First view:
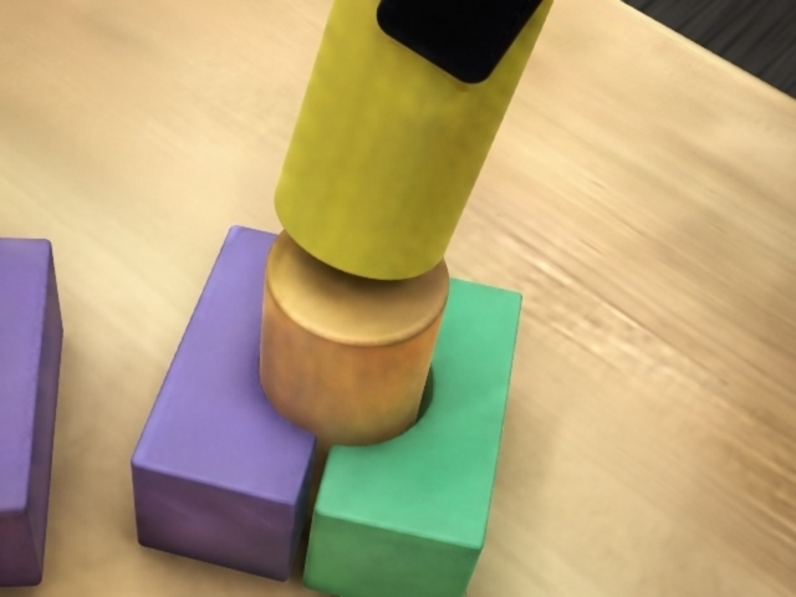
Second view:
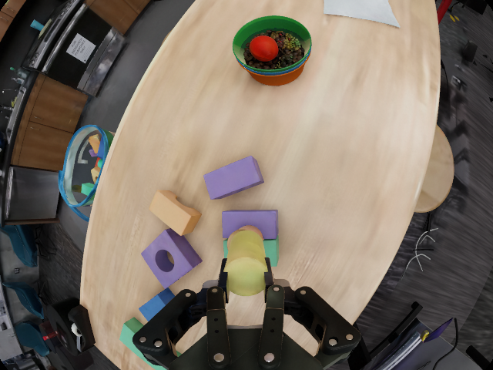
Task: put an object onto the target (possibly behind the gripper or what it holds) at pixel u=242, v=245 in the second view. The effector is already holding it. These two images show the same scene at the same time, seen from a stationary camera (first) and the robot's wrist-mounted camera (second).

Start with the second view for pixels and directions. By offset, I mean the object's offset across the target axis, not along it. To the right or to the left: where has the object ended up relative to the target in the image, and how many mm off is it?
To the right, 8 mm
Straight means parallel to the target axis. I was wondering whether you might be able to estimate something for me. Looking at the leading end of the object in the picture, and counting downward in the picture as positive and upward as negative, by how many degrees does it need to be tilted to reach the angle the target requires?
+8.0°
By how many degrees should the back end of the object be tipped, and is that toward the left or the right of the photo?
12.1°, toward the left.
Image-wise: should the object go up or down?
Down
